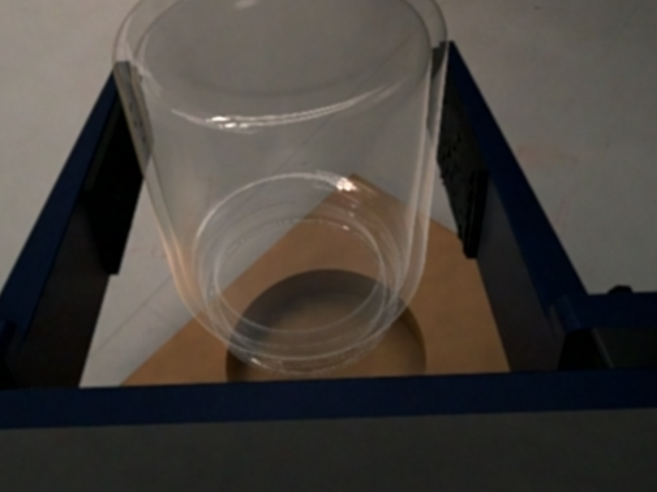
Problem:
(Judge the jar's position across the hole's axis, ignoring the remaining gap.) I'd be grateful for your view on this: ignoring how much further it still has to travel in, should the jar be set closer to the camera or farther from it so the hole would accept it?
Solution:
closer
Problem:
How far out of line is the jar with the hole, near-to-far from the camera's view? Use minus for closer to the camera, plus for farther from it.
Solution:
+12.5 mm
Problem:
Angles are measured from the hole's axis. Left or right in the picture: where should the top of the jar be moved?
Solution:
Left
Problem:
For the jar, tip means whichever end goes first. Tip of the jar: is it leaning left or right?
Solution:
Left.
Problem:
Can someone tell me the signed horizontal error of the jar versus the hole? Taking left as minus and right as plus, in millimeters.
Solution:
-2.3 mm
